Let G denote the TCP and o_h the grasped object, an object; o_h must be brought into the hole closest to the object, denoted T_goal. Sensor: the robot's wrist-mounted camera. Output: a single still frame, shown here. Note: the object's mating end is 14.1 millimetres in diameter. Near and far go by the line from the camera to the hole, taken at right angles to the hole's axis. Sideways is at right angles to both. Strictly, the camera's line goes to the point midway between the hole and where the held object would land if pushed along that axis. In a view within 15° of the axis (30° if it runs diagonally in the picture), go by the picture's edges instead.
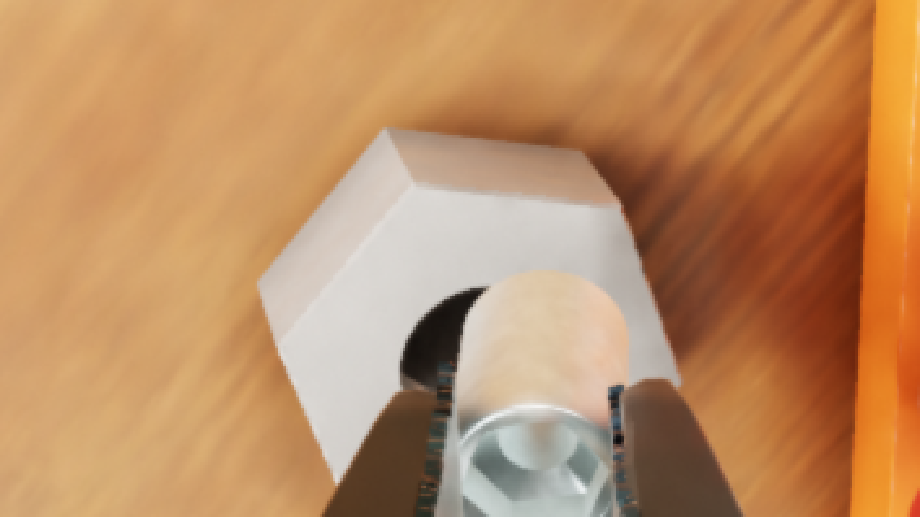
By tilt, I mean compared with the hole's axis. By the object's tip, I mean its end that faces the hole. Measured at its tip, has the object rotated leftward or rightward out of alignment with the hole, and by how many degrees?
Rightward, 17°
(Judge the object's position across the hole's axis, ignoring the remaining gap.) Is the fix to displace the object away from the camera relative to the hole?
Yes
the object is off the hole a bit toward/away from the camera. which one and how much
toward, 9.4 mm
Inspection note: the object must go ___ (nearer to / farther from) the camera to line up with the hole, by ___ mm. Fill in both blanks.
Farther from, 9.4 mm
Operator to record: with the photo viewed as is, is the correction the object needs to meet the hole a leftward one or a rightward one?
Leftward
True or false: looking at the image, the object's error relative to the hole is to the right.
True
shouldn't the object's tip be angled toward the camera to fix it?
no
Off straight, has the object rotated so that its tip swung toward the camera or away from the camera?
Toward the camera
